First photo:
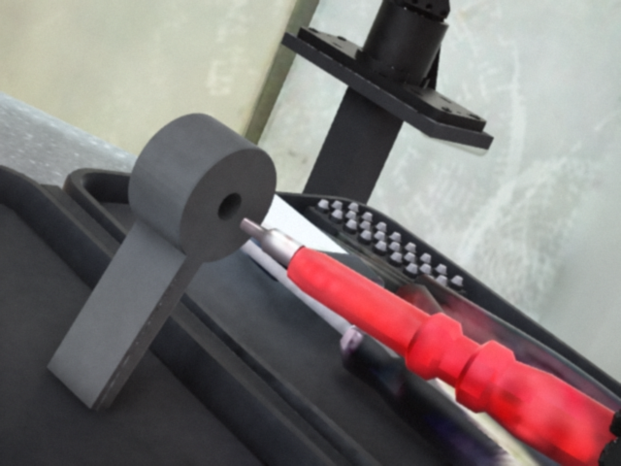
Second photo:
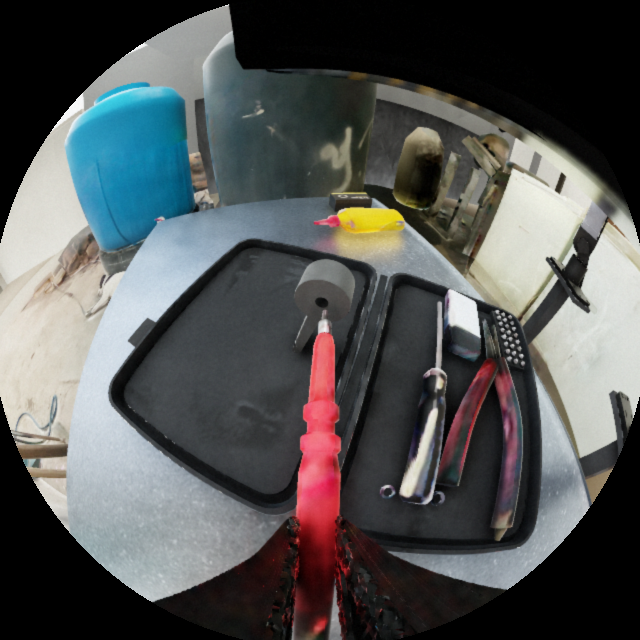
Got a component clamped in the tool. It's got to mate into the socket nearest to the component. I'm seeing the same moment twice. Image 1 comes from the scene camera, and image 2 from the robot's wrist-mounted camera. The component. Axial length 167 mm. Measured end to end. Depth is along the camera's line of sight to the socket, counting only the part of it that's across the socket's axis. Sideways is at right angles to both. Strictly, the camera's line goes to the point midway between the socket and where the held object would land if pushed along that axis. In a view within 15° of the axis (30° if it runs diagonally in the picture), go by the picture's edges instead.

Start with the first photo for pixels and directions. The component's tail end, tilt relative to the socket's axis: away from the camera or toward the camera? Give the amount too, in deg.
Away, 10°
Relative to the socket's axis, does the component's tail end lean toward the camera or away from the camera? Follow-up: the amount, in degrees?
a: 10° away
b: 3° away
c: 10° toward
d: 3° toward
a
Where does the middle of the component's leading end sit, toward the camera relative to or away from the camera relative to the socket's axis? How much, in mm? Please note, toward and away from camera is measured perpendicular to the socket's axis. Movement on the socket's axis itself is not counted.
Away, 3.8 mm
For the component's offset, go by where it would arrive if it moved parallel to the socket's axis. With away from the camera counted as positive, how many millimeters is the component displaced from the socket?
3.8 mm
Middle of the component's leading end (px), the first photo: (243, 223)
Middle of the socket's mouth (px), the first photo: (229, 206)
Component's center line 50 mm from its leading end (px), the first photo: (414, 326)
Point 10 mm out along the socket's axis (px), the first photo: (257, 226)
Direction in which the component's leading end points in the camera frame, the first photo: [-0.80, -0.48, 0.36]
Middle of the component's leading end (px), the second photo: (325, 311)
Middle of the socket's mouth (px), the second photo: (321, 302)
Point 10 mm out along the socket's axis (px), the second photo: (317, 315)
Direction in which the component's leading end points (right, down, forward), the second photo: [0.04, -0.75, 0.66]
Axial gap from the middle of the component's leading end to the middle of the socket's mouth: 3.5 mm
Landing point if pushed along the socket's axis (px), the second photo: (326, 307)
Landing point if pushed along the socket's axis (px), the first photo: (233, 216)
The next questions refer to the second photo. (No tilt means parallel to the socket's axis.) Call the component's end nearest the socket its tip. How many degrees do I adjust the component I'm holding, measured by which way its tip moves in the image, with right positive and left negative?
11°
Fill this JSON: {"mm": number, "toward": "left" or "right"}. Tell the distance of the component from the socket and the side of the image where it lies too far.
{"mm": 3.4, "toward": "right"}
